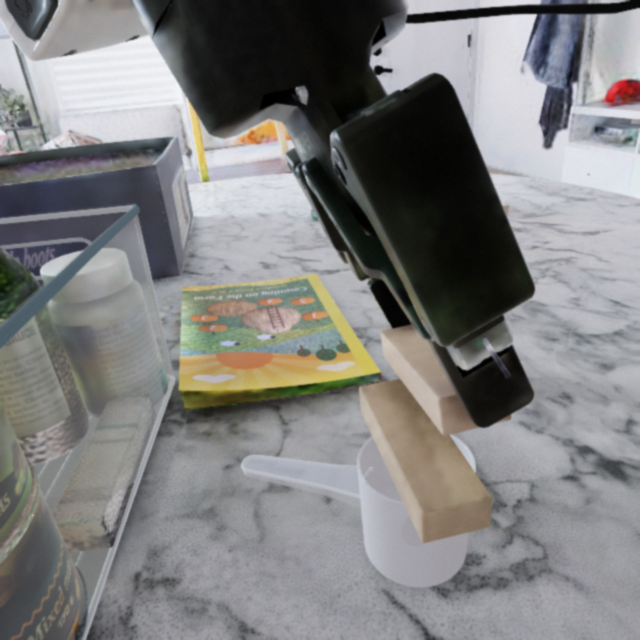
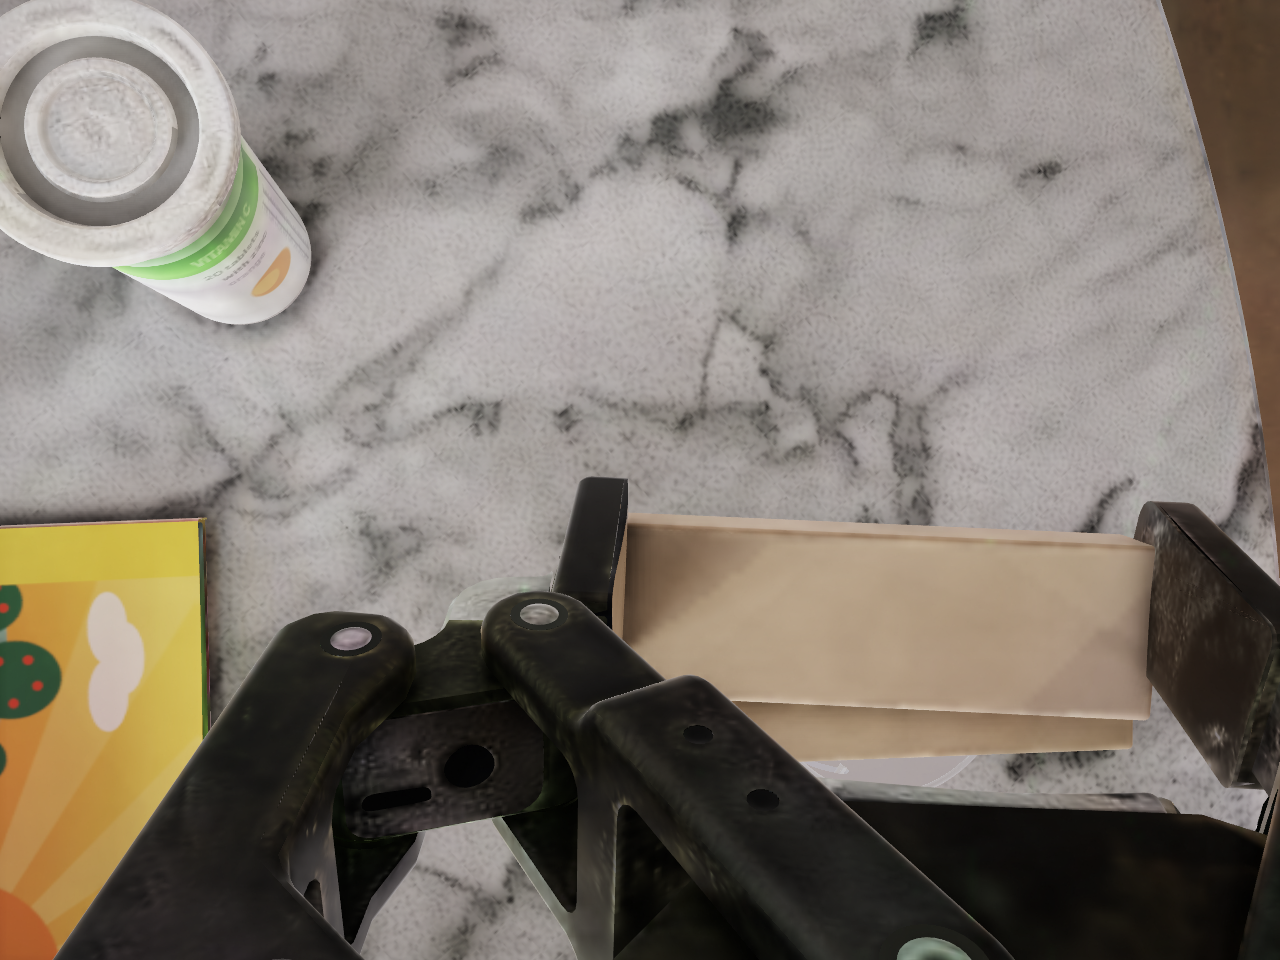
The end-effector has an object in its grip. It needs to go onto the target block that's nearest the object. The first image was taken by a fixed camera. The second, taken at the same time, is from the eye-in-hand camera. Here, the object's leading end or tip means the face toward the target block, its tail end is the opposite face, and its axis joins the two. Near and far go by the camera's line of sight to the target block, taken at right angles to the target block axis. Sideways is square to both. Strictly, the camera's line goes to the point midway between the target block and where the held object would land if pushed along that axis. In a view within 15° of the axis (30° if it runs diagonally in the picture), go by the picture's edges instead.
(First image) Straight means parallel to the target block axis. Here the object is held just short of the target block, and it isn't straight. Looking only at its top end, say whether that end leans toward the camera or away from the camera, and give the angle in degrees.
Away from the camera, 7°
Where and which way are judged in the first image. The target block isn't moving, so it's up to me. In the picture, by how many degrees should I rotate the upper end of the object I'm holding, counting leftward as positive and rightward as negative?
-8°
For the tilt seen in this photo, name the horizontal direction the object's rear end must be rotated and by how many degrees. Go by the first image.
Right, 8°
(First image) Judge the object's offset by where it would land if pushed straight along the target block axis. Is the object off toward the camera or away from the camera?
away from the camera
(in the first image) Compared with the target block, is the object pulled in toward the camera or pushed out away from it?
Pushed out
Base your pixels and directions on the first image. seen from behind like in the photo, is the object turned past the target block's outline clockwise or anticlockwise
clockwise
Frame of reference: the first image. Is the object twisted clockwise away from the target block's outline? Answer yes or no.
Yes
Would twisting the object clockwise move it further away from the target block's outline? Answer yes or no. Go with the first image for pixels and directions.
Yes
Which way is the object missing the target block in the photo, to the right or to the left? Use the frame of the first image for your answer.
It's missing it to the right.
